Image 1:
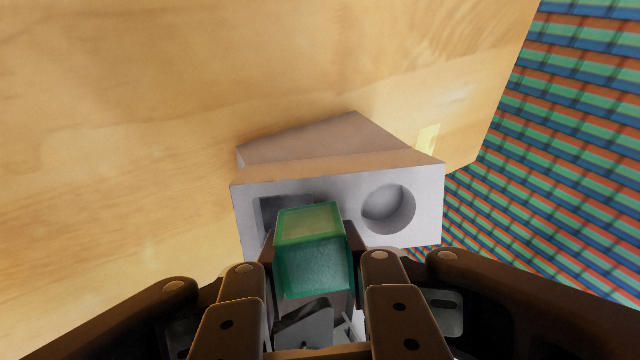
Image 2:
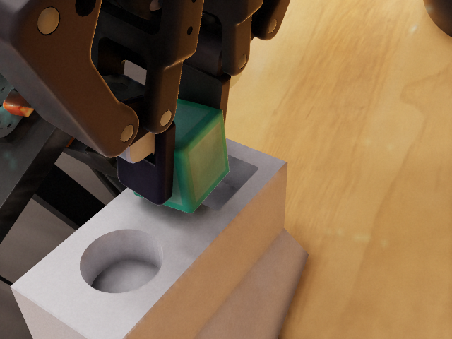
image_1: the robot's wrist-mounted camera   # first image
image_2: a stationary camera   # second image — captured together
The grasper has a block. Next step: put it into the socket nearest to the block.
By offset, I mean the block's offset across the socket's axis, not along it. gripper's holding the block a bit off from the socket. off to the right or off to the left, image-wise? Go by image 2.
to the left
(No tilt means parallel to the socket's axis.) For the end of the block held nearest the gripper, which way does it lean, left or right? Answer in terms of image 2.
left
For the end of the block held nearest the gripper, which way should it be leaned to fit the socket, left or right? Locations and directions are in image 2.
right
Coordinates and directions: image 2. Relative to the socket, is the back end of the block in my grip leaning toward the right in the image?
No
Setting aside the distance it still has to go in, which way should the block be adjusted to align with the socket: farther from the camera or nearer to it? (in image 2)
Farther
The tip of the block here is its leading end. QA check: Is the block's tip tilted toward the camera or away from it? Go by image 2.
The tip is tilted 3° toward the camera.
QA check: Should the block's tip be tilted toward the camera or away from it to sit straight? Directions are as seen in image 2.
The tip should be tilted 3° away from the camera.
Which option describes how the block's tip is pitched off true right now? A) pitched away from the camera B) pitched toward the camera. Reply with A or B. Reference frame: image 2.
B
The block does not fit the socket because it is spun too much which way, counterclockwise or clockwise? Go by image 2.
counterclockwise
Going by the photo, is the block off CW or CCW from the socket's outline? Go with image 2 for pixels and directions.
It's off 4° CCW.
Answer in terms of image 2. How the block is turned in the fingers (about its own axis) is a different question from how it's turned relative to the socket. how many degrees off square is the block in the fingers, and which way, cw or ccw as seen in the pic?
5° ccw
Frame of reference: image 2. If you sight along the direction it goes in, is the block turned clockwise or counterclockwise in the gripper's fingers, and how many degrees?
Counterclockwise, 5 degrees
